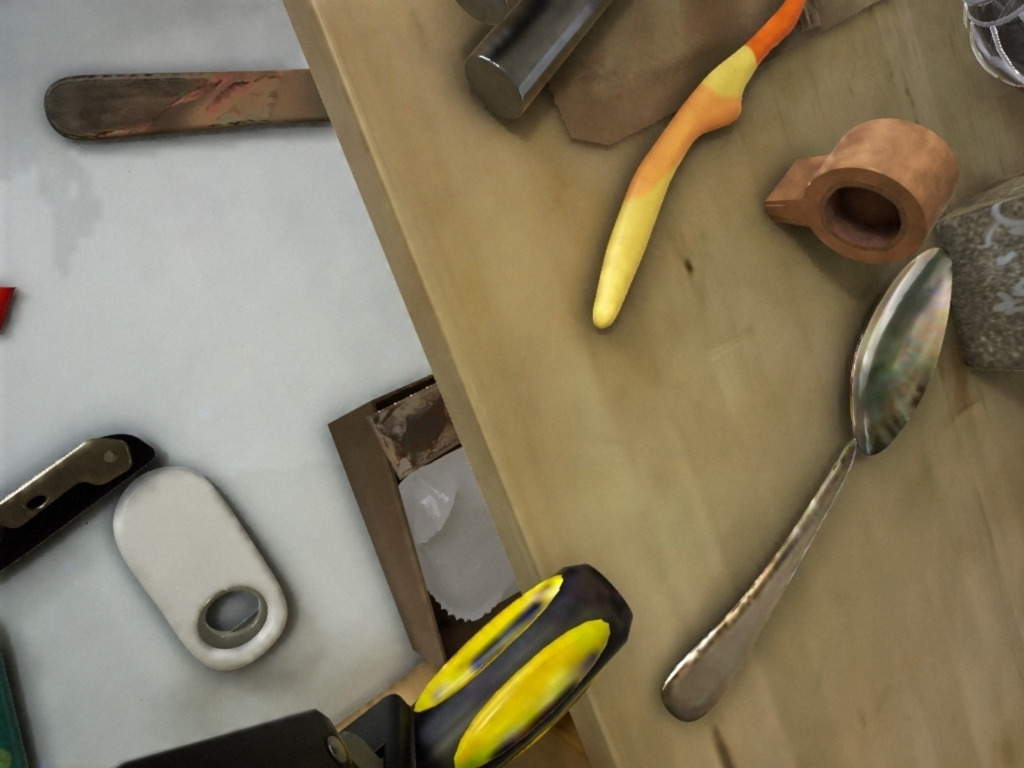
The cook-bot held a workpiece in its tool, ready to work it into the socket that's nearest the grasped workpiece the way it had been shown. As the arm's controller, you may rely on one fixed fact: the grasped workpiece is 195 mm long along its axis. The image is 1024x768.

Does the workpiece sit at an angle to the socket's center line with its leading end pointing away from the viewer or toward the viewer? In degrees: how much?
2 degrees away
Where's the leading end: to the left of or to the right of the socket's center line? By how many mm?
0.5 mm right
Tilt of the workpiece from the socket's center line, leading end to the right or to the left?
right
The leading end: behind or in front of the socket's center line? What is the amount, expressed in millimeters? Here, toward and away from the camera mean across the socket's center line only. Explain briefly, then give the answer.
Leading end at (610, 588), socket at (861, 217)
Gap along the axis ≈ 152.8 mm
Pushed straight in, it lands at (875, 199)
Its miss has a component of 22.7 px toward the viewer
Scale that way ≈ 2.32 px/mm
Offset = 22.7 / 2.32 = 9.8 mm
So: 9.8 mm in front
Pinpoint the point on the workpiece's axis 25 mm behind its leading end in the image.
(537, 657)
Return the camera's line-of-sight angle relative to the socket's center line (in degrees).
47
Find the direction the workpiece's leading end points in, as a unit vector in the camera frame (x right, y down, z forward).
[0.75, -0.59, 0.29]
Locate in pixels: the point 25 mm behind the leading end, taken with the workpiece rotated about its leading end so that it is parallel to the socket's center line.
(552, 672)
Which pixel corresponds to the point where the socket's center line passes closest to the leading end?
(604, 593)
